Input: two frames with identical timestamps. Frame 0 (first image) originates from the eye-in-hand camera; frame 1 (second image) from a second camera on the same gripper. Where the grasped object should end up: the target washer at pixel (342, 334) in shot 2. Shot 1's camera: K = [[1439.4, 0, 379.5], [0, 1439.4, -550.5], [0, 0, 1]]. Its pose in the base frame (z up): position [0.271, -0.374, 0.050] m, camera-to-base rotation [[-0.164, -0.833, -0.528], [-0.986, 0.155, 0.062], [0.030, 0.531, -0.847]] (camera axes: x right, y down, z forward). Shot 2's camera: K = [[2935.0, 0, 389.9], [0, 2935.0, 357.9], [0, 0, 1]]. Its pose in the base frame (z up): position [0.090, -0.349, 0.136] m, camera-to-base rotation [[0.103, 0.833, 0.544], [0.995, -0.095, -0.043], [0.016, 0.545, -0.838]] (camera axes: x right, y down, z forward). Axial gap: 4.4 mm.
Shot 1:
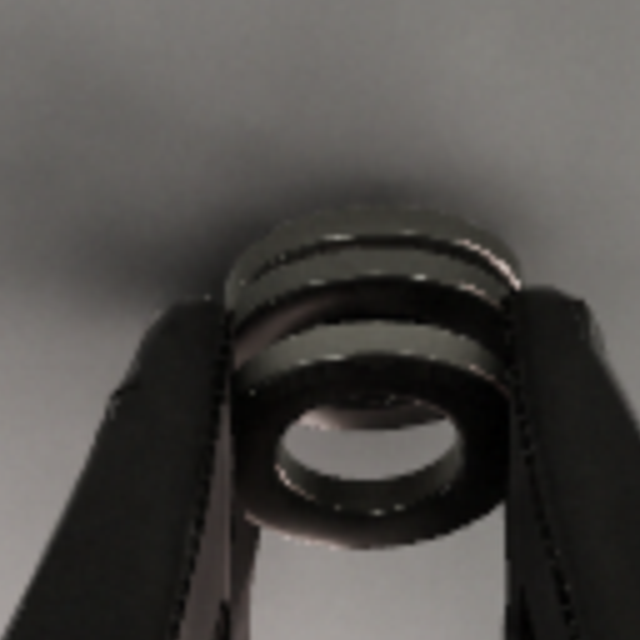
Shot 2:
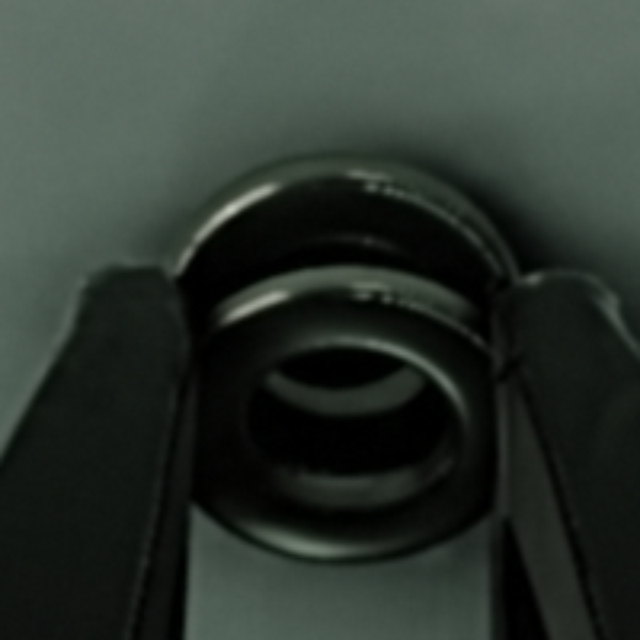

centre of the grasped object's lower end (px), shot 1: (369,424)
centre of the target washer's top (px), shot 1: (372,362)
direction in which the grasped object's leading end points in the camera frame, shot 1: [-0.03, -0.42, 0.90]
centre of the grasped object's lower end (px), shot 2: (346,409)
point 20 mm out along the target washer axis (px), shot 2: (343,558)
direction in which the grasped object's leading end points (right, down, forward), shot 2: [-0.01, -0.64, 0.77]
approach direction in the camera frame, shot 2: [-0.02, -0.55, 0.84]
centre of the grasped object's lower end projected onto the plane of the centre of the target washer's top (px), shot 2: (346,364)
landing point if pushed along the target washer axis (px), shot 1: (368,346)
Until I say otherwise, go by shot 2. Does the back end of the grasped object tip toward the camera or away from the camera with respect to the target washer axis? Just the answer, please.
away
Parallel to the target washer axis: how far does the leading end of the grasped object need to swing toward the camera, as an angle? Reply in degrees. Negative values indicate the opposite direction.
-7
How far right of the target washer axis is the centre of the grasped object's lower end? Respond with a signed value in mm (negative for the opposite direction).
0.2
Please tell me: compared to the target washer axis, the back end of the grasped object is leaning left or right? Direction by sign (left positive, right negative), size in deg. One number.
0
